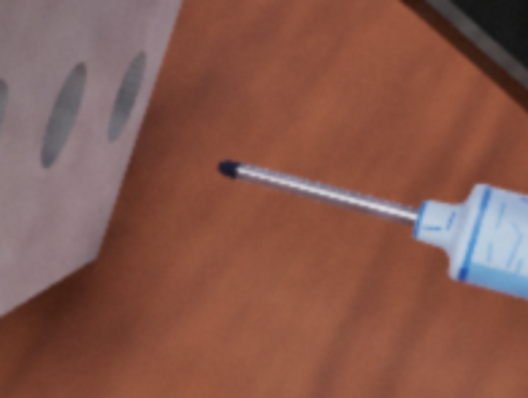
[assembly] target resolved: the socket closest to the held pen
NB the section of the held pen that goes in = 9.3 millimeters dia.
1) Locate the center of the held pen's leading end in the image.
(218, 165)

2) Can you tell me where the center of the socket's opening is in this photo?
(64, 115)

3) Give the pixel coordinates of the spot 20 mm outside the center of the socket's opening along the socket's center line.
(255, 183)

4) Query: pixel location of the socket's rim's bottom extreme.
(44, 168)

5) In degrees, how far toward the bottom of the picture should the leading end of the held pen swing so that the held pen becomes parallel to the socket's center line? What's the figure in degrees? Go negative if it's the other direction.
-5

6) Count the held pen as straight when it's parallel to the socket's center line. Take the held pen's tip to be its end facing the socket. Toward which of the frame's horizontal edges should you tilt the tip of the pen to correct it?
Toward the top edge

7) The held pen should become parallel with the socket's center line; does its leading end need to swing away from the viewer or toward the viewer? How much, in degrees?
1° toward

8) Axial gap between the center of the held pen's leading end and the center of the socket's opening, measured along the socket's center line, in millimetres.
16.0 mm

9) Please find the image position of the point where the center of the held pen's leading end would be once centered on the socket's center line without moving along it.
(216, 170)

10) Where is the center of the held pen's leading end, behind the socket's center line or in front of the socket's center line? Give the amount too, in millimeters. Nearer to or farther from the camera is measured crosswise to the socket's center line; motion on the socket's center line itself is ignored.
0.4 mm behind

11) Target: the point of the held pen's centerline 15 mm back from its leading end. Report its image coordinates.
(372, 206)
